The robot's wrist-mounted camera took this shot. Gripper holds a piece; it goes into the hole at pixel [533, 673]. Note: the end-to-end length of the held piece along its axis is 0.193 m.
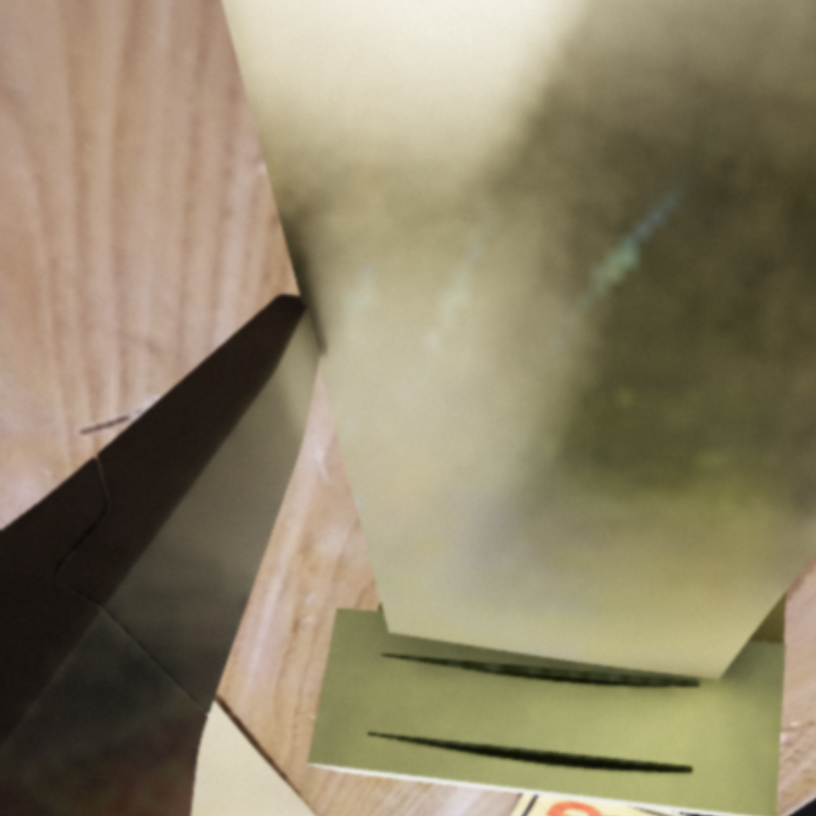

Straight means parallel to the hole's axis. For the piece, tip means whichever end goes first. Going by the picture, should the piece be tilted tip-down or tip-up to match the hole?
tip-up

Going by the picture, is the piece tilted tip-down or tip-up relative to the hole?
tip-down

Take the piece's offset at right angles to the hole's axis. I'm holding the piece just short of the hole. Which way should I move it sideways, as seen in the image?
Left.

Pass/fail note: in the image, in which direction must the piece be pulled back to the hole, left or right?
Left

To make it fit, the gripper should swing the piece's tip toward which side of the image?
Right

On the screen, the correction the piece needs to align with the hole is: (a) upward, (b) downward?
(b) downward
